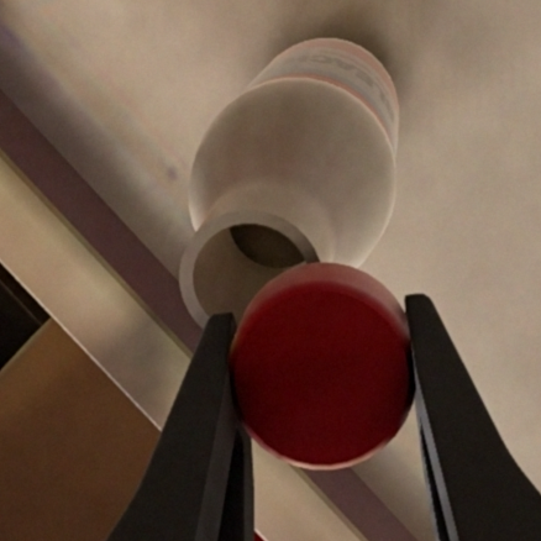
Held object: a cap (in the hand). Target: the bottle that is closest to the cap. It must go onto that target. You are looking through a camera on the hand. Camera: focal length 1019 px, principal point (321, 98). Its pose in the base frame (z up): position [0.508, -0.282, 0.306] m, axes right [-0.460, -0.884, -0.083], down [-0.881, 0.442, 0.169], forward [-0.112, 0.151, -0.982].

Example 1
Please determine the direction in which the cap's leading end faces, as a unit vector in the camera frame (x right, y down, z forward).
[0.04, 0.00, 1.00]
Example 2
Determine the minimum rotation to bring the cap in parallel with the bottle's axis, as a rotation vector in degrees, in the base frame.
[-7, -7, 0]
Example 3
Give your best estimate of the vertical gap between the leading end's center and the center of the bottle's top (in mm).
4.5 mm
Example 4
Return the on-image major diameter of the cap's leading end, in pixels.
179 px
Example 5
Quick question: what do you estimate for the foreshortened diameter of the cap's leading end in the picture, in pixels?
175 px
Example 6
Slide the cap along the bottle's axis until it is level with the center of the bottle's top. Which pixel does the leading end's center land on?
(327, 337)
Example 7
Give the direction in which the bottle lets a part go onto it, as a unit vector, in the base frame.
[0.00, 0.00, -1.00]
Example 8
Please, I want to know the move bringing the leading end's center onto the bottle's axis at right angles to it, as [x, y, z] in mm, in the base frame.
[12.6, 6.0, 0.0]
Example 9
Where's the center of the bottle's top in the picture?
(251, 280)
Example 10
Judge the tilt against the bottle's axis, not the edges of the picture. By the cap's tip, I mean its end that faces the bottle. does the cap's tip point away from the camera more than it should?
yes
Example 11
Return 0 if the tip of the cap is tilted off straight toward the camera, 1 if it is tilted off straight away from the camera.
1
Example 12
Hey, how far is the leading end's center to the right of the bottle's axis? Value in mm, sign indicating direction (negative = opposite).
+13.1
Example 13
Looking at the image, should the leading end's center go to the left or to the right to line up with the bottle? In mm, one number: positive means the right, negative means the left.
-13.1
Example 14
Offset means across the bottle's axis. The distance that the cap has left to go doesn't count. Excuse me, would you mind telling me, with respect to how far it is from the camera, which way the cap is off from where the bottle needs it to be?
Too far from the camera
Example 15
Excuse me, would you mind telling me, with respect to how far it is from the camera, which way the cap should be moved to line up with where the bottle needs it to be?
Nearer the camera
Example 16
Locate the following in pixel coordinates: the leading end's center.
(324, 350)
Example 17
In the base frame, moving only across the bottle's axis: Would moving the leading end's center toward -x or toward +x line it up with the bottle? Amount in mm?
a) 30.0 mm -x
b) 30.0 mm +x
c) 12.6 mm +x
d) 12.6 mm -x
c
